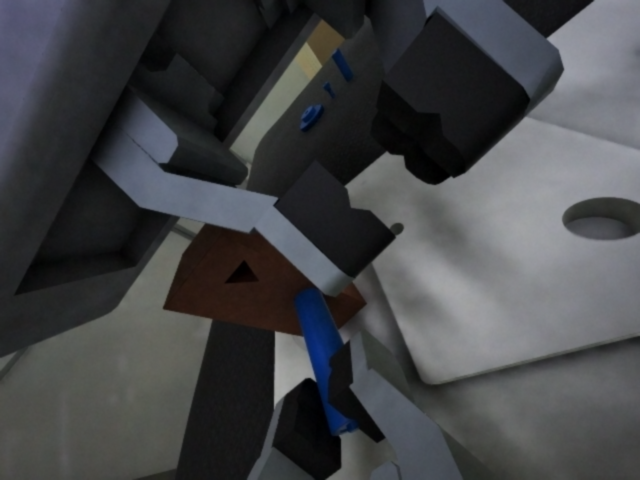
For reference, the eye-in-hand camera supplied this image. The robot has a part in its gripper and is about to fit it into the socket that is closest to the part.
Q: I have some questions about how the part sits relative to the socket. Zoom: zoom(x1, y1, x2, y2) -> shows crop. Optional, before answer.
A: zoom(260, 250, 380, 370)
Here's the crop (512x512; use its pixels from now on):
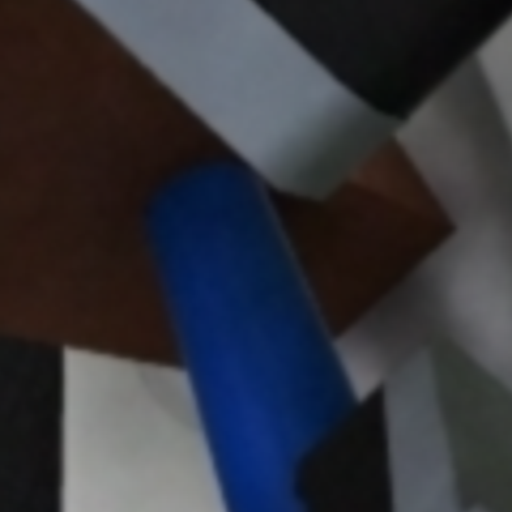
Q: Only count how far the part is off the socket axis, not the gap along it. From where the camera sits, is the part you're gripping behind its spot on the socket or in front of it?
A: In front
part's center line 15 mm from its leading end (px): x=244, y=313
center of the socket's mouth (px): x=206, y=210
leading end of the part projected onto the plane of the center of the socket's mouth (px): x=200, y=191
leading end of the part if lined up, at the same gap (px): x=210, y=222
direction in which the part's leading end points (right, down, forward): [-0.33, -0.53, 0.78]
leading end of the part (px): x=204, y=203
